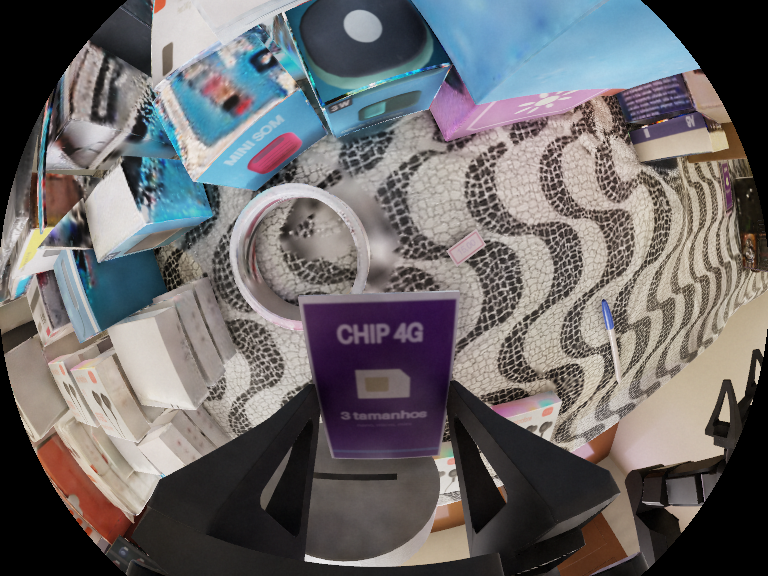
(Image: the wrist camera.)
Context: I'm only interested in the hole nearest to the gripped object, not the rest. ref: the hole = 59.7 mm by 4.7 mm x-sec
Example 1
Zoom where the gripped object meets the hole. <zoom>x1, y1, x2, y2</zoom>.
<zoom>220, 260, 500, 540</zoom>
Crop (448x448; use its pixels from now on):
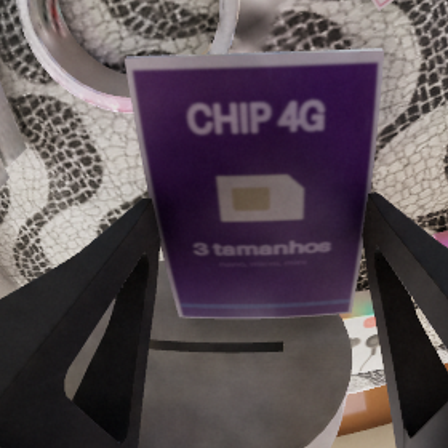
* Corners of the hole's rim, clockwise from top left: [121, 336], [283, 341], [283, 351], [118, 346]
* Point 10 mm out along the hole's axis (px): [195, 331]
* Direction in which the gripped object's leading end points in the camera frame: [0.03, 0.95, 0.31]
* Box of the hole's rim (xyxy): [118, 336, 283, 351]
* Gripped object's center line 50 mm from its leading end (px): [259, 205]
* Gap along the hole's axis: 0.0179 m
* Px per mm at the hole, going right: 2.8
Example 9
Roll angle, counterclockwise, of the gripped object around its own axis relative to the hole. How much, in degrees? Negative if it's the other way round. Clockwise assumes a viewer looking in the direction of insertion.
-0.4
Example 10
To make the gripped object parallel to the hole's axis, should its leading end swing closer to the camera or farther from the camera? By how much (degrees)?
Closer, 4.0 degrees
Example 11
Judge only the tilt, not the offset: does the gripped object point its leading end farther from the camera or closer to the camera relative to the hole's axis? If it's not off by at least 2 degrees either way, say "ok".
Farther
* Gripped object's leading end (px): [265, 316]
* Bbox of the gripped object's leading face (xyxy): [180, 308, 350, 317]
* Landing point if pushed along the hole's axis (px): [267, 345]
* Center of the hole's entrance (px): [199, 347]
